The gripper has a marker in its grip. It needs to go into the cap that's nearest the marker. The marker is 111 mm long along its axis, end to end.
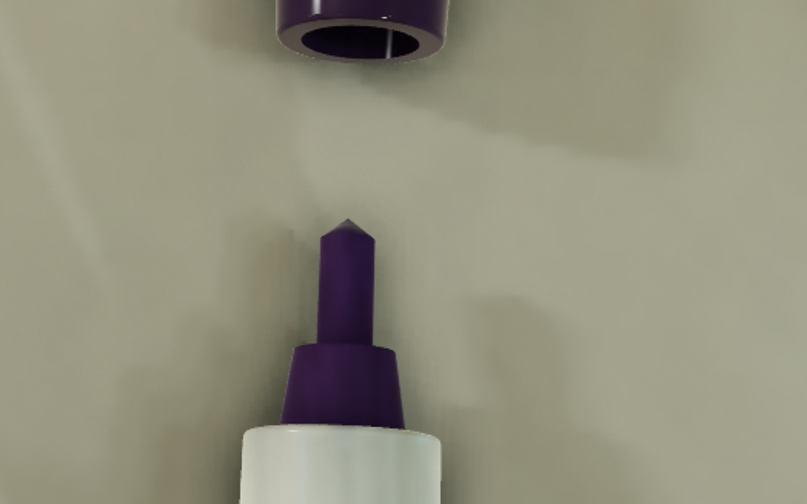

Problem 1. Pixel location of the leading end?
(348, 218)
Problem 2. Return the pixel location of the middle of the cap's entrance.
(360, 43)
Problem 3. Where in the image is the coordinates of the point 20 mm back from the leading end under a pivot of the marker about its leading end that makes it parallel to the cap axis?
(336, 446)
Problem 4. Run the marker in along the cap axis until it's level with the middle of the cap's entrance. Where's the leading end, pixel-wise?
(356, 42)
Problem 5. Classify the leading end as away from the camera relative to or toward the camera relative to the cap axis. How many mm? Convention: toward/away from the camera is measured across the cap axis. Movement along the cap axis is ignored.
Toward, 0.2 mm
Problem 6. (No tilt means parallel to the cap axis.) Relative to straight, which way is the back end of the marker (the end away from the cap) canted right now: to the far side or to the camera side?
Camera side
